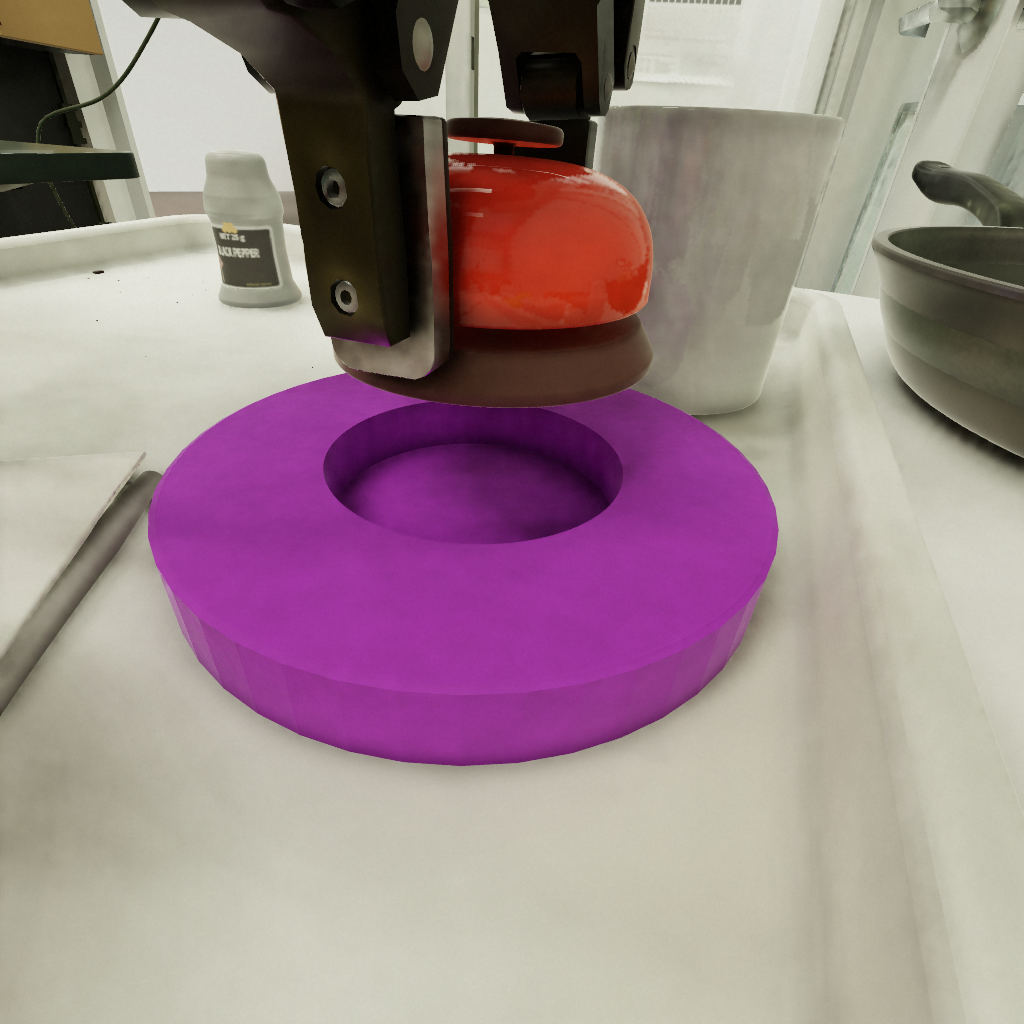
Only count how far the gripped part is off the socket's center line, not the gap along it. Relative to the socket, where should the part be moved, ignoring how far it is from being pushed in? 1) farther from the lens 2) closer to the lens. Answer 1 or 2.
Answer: 2
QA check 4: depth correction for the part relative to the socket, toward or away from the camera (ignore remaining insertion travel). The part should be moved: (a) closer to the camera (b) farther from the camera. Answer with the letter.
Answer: a
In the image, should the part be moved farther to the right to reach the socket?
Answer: No
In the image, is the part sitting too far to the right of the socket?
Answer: Yes
